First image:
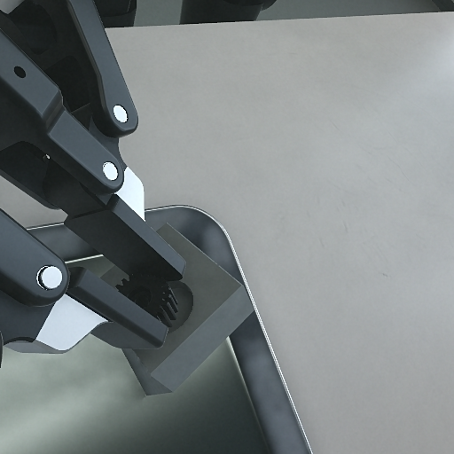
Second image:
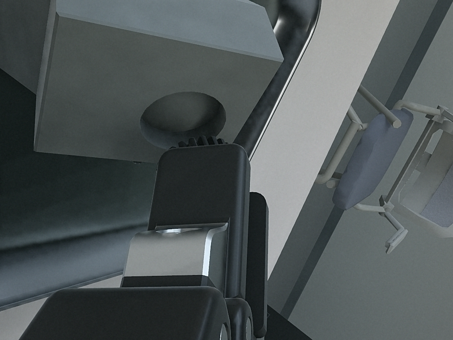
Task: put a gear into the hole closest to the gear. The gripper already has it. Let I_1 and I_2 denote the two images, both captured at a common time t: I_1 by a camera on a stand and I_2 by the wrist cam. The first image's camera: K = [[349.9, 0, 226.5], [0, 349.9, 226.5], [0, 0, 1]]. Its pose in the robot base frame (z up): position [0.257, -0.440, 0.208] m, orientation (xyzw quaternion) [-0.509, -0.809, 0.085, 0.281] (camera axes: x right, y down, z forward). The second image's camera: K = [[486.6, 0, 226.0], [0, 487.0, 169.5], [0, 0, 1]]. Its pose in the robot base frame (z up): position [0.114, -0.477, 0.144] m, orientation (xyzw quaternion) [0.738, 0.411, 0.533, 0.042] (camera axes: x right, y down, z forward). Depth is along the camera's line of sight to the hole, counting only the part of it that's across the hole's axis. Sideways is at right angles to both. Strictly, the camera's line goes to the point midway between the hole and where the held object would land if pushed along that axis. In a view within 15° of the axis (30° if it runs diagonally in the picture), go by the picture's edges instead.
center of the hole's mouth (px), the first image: (164, 306)
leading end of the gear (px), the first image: (149, 313)
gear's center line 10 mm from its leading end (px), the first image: (140, 300)
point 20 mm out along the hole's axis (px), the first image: (142, 280)
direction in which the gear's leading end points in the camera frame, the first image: [0.12, 0.62, 0.77]
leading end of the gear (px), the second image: (194, 162)
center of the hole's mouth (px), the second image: (183, 122)
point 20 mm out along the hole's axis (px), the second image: (194, 182)
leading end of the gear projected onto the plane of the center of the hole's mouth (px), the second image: (190, 138)
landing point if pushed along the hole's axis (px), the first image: (158, 323)
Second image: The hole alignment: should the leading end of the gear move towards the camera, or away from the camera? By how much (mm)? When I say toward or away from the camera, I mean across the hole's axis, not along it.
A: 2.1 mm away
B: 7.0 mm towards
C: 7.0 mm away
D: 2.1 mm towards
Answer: B
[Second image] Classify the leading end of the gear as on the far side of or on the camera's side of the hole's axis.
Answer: far side
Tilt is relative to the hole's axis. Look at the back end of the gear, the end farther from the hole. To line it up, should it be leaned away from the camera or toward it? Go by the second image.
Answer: Away
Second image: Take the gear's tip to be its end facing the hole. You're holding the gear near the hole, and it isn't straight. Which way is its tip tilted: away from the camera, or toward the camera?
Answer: away
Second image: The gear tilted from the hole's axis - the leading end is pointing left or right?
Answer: left
